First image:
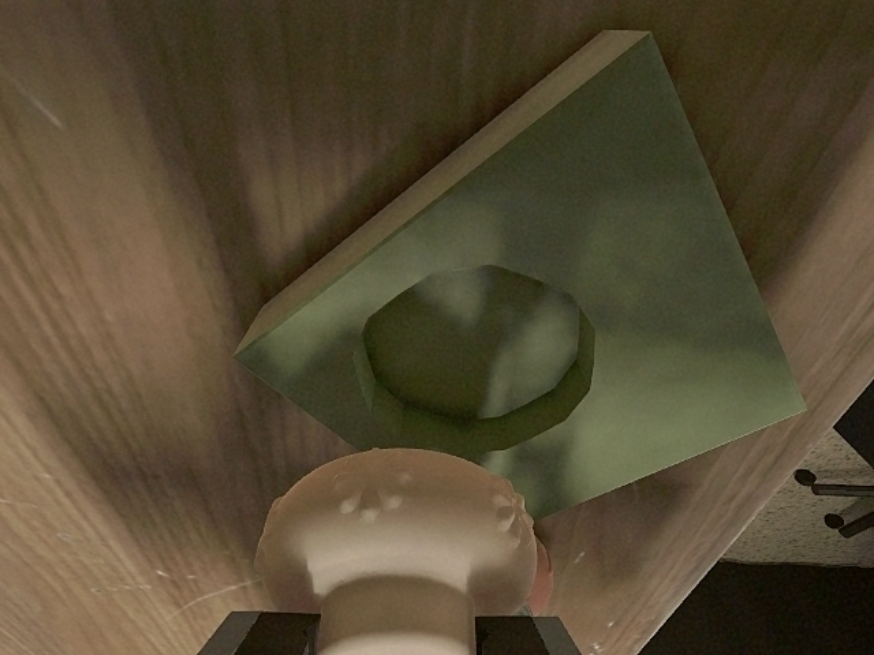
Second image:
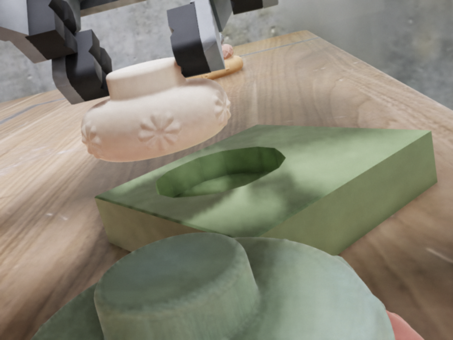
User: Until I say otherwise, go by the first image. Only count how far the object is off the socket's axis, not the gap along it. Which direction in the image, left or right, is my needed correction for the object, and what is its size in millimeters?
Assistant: Right, 16.1 mm
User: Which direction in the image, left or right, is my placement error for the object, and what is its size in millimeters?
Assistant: Left, 16.1 mm
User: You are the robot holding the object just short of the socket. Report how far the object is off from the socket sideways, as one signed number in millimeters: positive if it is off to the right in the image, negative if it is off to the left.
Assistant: -16.1 mm
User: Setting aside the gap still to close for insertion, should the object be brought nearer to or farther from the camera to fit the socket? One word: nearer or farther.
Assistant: nearer
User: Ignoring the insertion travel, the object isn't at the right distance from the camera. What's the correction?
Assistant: Bring it closer to the camera.
